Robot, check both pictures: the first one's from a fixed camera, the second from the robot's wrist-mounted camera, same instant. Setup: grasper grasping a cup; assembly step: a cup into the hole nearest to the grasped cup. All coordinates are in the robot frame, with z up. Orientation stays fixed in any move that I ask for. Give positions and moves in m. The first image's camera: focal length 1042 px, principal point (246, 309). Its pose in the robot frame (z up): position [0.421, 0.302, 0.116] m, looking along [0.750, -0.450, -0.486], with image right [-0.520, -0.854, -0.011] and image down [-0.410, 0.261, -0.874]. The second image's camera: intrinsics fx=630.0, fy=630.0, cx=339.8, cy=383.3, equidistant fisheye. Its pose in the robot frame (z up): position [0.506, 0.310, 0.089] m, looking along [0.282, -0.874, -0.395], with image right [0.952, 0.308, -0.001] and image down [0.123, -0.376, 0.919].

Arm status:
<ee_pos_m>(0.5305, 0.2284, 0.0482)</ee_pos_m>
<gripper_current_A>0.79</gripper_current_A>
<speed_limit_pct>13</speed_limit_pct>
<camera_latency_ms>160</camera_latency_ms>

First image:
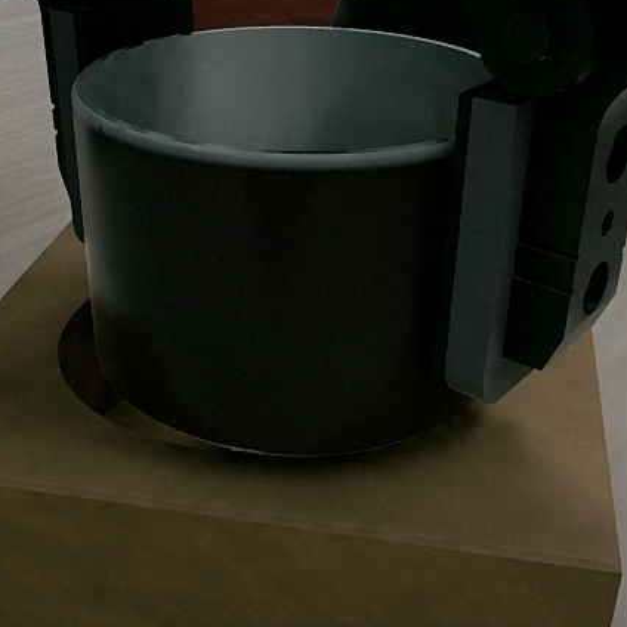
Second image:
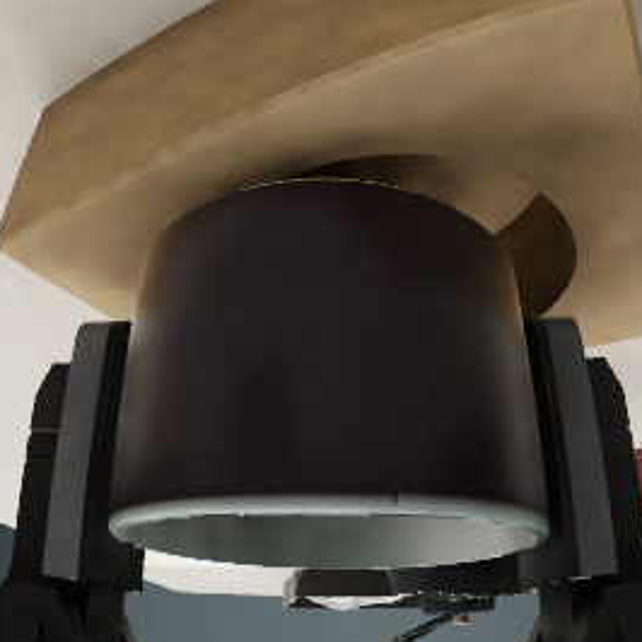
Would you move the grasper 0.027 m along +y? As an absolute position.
(0.5305, 0.2554, 0.0482)

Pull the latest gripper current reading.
0.79 A
